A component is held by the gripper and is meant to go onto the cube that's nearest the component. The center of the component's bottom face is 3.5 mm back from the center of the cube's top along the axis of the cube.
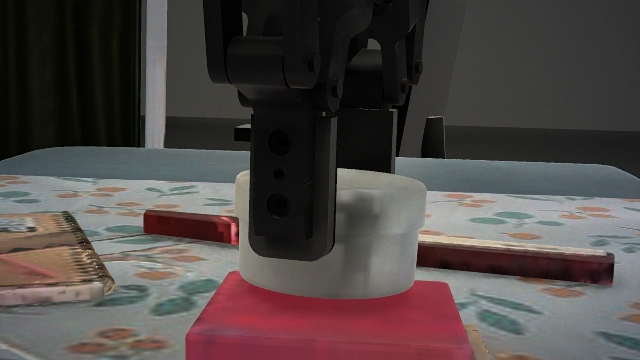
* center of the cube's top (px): (334, 304)
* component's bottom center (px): (326, 278)
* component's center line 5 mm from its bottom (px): (326, 262)
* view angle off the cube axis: 74°
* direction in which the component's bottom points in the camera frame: [-0.05, 0.99, 0.13]
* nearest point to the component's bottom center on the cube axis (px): (335, 292)
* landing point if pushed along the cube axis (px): (325, 290)
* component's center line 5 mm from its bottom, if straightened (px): (326, 262)

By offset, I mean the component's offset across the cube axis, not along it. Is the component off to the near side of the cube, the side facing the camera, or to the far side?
far

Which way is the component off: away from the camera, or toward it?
away

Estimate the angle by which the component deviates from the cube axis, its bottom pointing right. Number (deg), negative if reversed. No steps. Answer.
-1

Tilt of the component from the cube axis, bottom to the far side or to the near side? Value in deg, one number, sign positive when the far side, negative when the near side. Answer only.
-1

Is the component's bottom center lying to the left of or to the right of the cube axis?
left

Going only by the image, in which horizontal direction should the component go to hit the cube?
Rightward
